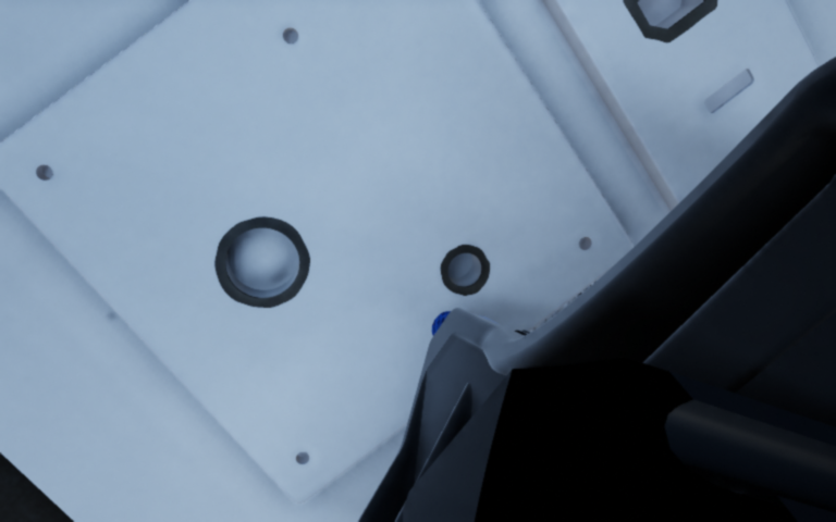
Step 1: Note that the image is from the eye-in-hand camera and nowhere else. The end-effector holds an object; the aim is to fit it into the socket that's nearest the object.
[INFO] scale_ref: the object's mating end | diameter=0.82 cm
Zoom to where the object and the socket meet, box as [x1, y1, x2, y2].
[340, 210, 520, 390]
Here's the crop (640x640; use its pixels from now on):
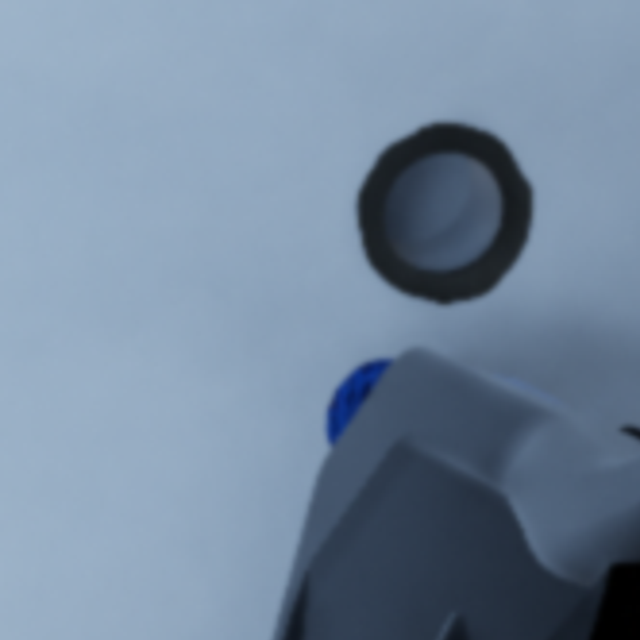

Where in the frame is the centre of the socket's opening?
(445,214)

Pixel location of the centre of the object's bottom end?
(384,418)

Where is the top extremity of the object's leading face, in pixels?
(383,356)

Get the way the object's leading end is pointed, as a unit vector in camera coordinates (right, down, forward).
[-0.22, -0.09, 0.97]

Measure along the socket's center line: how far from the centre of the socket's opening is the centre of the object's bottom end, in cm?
1.30 cm

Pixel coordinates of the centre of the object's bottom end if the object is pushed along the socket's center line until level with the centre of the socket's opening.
(344,362)

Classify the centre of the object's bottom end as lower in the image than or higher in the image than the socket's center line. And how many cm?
1.04 cm lower

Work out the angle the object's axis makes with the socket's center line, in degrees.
8
